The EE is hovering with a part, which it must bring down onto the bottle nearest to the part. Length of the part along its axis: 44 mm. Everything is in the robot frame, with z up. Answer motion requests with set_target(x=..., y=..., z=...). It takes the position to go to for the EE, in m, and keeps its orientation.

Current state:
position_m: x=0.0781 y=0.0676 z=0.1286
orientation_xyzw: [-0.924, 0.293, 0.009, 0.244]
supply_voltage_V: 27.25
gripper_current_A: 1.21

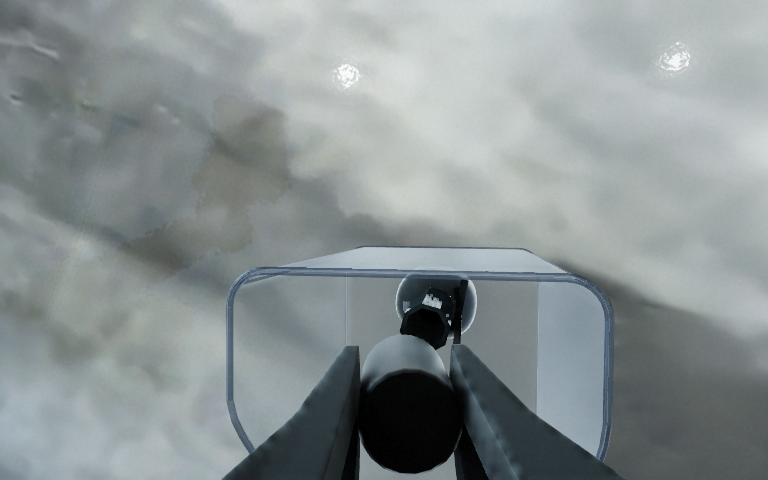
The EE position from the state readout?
x=0.0781 y=0.0676 z=0.1286
